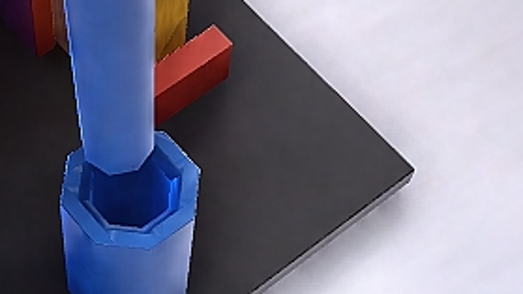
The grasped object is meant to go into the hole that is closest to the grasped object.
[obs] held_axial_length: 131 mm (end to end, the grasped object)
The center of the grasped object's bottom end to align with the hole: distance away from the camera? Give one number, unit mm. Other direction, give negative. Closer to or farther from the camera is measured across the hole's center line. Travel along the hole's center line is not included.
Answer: -3.5
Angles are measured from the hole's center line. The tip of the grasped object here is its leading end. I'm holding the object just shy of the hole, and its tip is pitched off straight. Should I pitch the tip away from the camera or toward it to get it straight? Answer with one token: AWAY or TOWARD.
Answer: TOWARD
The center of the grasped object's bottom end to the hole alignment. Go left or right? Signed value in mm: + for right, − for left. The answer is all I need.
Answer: 1.7
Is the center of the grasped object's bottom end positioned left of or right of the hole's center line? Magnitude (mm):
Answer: Left, 1.7 mm
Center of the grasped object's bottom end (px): [117, 150]
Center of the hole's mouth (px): [130, 186]
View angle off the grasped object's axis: 22.6 deg
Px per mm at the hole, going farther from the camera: 6.6
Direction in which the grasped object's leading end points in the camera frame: [0.04, 0.37, 0.93]
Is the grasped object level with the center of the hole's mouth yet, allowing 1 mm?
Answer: No
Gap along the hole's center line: 3.6 mm
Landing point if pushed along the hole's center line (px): [118, 163]
